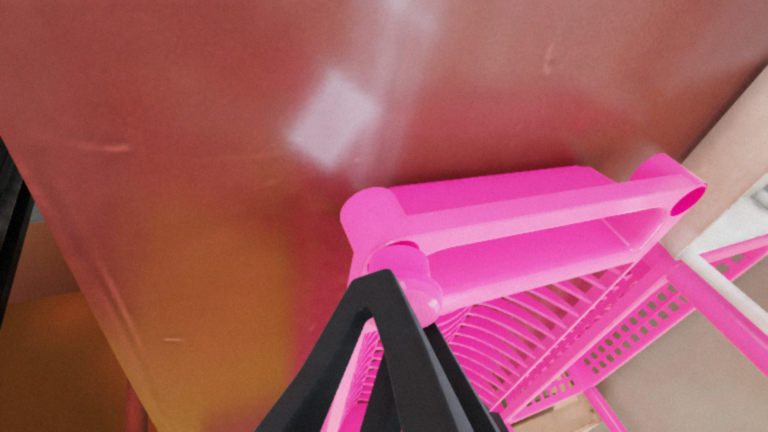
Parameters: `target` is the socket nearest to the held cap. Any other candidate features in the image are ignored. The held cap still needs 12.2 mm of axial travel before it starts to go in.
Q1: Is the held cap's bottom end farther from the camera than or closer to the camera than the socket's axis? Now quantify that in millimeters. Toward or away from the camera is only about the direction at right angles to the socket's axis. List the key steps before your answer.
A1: Leading end at (398, 264), socket at (393, 260)
Gap along the axis ≈ 12.2 mm
Pushed straight in, it lands at (386, 240)
Its miss has a component of 20.8 px closer to the camera
Scale that way ≈ 1.37 px/mm
Offset = 20.8 / 1.37 = 15.2 mm
Answer: closer, 15.2 mm

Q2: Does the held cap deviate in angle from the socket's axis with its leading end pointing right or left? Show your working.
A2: Leading end at (398, 264)
10 mm back along its center line: (399, 287)
If it were straight, that would be at (409, 286)
The difference has a component of 9.7 px left
At about 2.83 px/mm, that's 9.7 / 2.83 = 3.4 mm
Its back end leans asin(3.4 / 10) = 20° that way, so its leading end points right
Answer: right

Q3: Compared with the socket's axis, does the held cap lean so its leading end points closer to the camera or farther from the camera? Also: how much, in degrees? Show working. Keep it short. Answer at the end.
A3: Leading end at (398, 264)
10 mm back along its center line: (399, 287)
If it were straight, that would be at (409, 286)
The difference has a component of 2.2 px closer to the camera
At about 1.36 px/mm, that's 2.2 / 1.36 = 1.6 mm
Its back end leans asin(1.6 / 10) = 9° that way, so its leading end points farther from the camera
Answer: farther, 9°

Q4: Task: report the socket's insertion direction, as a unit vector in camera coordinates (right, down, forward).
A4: [-0.37, -0.69, 0.62]

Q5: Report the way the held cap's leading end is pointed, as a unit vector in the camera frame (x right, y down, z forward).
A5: [0.01, -0.70, 0.71]
